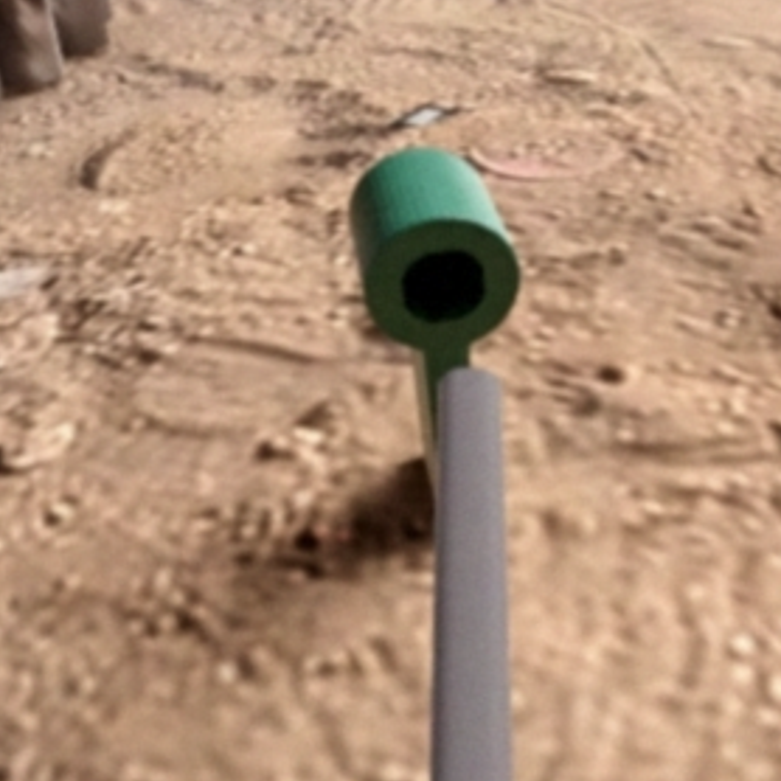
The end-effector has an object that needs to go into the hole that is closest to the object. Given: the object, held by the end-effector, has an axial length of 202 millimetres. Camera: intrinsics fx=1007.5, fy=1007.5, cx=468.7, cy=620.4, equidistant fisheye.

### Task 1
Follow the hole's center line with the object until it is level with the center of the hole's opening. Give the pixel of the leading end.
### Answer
[430, 269]
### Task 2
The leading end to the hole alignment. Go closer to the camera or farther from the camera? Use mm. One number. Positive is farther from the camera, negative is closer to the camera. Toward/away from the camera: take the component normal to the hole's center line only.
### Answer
4.6
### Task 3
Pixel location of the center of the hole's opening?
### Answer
[443, 287]
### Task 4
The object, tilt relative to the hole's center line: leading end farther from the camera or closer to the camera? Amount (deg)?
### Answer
3 degrees closer
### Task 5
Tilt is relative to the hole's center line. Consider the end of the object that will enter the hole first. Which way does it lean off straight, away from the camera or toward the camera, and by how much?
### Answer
Toward the camera, 3°
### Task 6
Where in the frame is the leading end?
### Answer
[470, 391]
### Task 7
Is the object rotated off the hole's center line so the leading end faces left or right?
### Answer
right
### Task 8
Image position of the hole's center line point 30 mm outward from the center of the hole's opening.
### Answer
[474, 379]
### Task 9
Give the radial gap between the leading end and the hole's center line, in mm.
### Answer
4.7
